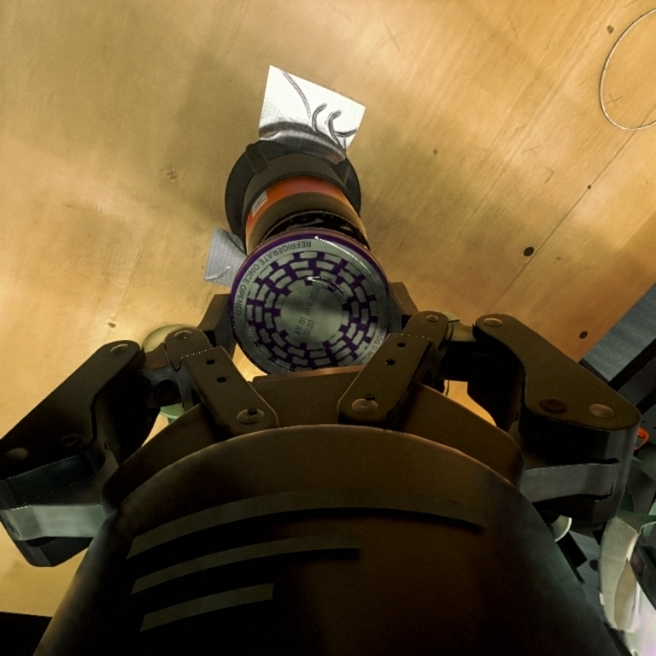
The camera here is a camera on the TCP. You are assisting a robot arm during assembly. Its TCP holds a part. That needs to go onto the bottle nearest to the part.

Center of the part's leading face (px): (311, 308)
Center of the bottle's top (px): (317, 278)
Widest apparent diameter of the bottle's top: 114 px
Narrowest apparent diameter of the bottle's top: 102 px
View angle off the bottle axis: 27°
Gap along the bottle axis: 49.0 mm
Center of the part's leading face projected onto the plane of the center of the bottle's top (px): (298, 262)
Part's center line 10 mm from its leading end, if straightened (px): (314, 320)
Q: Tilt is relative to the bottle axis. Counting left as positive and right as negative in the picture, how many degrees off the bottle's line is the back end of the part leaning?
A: 4°
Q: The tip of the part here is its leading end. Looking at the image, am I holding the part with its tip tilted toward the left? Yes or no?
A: No
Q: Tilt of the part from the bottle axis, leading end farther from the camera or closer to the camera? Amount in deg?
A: Farther, 10°
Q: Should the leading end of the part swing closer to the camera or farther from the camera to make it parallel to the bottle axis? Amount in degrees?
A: Closer, 10°
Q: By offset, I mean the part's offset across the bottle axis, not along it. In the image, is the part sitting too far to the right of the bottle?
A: No
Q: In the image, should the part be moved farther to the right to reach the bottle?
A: Yes
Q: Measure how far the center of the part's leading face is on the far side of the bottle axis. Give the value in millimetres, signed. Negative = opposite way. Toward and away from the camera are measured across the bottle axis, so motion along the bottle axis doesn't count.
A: -11.9
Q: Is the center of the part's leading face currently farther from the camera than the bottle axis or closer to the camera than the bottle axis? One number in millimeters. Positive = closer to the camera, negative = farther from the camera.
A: 11.9
